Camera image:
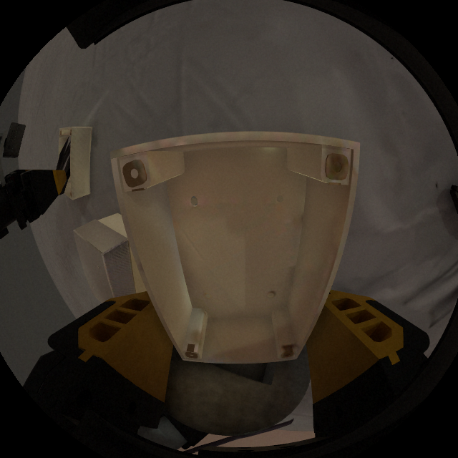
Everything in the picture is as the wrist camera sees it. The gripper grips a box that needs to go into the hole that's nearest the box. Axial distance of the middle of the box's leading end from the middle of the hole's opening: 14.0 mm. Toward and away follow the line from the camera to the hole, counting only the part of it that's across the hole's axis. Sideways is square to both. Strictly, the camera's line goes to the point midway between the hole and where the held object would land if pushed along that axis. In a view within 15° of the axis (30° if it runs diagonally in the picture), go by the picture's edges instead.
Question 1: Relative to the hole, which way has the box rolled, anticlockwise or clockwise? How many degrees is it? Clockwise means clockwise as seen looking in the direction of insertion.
18° anticlockwise
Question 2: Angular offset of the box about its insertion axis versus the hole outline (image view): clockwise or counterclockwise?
counterclockwise
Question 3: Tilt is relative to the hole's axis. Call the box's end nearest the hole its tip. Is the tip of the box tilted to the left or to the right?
The tip is tilted to the right.
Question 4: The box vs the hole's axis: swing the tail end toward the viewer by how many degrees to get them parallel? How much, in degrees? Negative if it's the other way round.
-7
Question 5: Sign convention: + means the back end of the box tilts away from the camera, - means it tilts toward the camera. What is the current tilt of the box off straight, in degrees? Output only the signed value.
-7
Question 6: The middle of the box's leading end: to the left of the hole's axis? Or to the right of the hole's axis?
Right
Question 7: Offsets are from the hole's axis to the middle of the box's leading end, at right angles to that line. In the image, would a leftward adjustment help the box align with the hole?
Yes
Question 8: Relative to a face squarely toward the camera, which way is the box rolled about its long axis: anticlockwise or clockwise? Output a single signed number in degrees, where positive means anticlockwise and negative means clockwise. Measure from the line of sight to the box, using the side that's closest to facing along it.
0
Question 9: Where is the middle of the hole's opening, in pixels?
[232, 347]
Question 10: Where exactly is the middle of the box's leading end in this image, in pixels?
[239, 338]
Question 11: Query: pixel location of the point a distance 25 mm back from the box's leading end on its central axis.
[239, 317]
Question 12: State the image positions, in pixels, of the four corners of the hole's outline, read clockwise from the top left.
[199, 310], [281, 342], [271, 385], [174, 345]
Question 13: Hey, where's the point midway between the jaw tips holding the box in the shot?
[239, 295]
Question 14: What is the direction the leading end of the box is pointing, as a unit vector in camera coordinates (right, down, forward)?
[0.05, 0.89, 0.45]
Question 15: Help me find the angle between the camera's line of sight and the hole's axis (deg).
28
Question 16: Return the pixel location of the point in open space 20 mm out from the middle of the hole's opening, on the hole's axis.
[239, 334]
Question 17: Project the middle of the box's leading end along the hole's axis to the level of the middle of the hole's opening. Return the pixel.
[234, 347]
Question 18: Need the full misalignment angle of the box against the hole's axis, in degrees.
15
